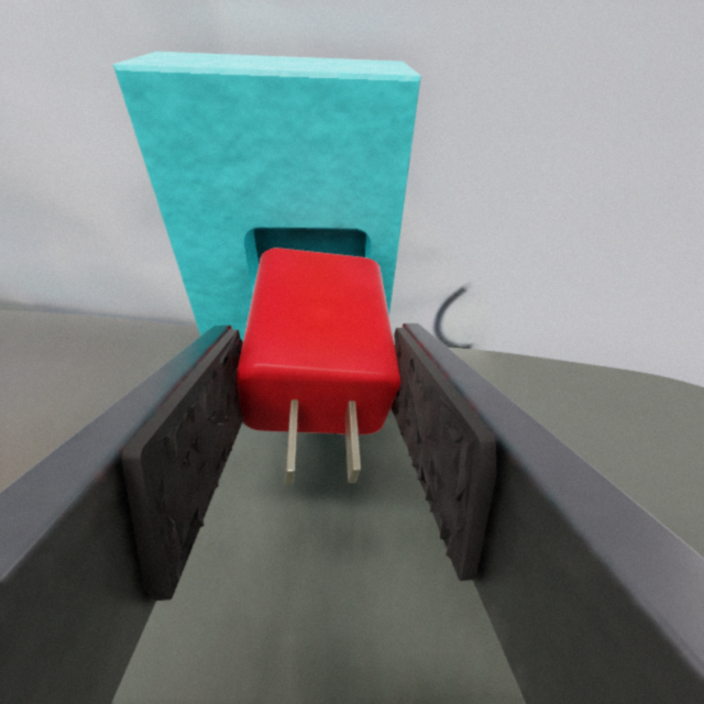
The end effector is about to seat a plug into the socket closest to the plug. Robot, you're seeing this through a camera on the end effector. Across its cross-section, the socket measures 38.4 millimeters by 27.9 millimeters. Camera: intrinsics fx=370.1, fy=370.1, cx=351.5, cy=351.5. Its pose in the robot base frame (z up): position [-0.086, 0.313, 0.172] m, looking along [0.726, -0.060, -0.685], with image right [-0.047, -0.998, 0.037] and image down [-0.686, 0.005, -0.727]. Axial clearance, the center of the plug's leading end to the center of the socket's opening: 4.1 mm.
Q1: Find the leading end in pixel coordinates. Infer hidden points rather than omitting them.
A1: [319, 285]
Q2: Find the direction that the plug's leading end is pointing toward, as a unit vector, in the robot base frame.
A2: [1.00, 0.01, 0.06]
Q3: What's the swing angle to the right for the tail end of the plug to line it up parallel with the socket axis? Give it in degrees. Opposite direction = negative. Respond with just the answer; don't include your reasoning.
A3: -1
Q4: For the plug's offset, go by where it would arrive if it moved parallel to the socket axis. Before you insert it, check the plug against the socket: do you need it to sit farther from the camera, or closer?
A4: Closer
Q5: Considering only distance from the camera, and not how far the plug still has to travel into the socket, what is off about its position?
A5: It is too far from the camera
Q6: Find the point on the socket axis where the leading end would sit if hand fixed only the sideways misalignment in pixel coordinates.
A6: [309, 276]
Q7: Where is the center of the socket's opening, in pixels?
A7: [309, 269]
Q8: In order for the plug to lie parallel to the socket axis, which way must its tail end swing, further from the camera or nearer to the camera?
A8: nearer
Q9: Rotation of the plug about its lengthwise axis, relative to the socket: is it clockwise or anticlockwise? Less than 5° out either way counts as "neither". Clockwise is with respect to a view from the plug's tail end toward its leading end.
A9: clockwise
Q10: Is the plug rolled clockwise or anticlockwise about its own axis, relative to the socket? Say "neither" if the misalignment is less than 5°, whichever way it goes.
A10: clockwise
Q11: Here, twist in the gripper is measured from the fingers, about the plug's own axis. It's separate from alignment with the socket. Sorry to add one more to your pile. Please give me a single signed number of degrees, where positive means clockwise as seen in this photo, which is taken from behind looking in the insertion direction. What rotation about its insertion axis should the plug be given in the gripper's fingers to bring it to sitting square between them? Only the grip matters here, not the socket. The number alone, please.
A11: -7
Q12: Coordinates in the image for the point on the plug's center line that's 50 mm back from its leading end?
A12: [317, 420]
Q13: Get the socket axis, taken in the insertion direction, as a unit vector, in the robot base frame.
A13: [1.00, 0.00, 0.00]
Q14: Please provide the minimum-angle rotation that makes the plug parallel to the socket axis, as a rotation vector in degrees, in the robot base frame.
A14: [0, 4, -1]
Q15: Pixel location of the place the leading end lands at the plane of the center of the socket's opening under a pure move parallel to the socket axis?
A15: [319, 278]
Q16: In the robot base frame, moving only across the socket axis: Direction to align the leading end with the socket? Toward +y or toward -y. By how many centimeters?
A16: +y, 0.30 cm
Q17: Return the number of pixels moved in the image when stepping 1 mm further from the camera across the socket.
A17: 2.8
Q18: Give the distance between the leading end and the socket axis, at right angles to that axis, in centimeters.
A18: 0.44 cm
